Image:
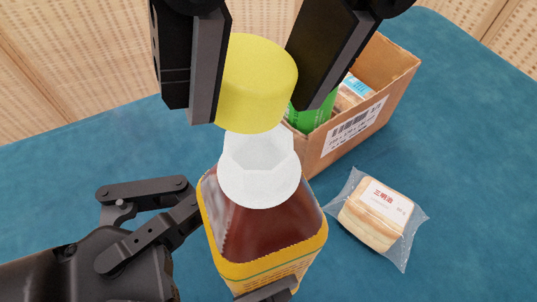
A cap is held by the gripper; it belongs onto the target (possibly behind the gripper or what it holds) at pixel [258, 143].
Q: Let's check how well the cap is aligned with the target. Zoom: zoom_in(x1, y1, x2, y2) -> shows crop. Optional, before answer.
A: zoom_in(170, 20, 380, 230)
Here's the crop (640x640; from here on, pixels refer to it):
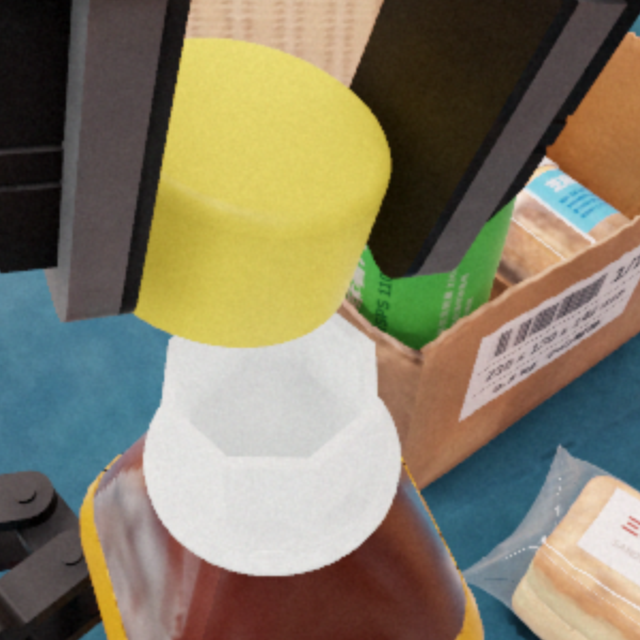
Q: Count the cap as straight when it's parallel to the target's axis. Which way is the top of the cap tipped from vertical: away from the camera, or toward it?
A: away
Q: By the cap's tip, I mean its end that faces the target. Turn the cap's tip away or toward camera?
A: away
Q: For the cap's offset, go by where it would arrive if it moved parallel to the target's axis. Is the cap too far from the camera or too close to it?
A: Too far from the camera, by 14.1 mm.
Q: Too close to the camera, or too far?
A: Too far.
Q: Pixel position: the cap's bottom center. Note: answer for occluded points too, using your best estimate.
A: (220, 245)
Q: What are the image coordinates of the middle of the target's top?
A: (270, 375)
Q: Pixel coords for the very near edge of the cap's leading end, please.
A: (226, 348)
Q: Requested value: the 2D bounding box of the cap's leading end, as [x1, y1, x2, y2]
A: [82, 157, 349, 349]
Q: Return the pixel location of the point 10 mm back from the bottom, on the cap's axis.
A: (237, 177)
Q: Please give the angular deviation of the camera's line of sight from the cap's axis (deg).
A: 47.9
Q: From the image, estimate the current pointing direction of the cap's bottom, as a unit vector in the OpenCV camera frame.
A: [-0.25, 0.60, 0.76]
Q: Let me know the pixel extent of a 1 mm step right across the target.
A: 8.9
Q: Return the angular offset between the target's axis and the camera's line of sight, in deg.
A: 35.3
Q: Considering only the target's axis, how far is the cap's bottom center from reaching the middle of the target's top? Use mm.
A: 6.4 mm
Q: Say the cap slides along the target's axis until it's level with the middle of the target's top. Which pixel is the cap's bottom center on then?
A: (223, 282)
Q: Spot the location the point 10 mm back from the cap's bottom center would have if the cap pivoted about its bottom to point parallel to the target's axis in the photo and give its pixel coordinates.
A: (214, 180)
